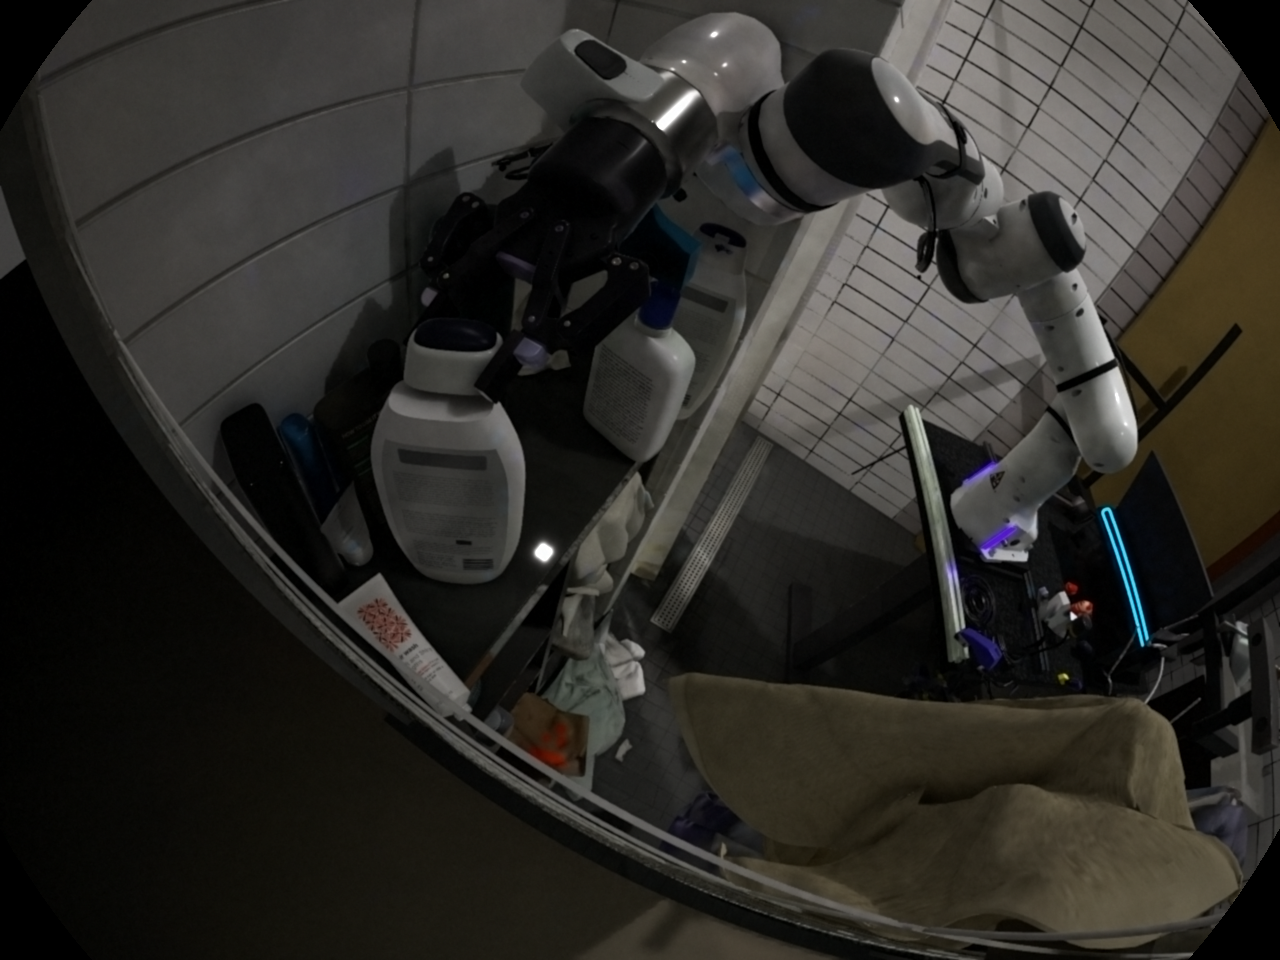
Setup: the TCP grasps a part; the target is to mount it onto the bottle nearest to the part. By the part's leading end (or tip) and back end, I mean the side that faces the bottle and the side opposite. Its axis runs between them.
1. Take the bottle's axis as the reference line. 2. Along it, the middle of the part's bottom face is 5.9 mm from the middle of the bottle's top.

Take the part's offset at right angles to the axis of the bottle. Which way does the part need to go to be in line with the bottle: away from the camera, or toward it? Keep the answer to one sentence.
It needs to go toward the camera.
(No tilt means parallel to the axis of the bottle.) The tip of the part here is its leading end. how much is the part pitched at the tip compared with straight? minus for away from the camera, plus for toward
+3°
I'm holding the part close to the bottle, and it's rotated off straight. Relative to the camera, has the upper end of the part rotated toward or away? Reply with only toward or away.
away
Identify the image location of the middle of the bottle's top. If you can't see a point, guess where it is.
[441, 398]
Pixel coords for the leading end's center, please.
[455, 374]
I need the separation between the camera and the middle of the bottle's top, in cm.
28.5 cm
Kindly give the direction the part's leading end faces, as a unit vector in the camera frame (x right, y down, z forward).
[-0.24, 0.62, 0.75]
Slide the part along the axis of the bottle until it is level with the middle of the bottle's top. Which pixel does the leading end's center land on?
[455, 382]
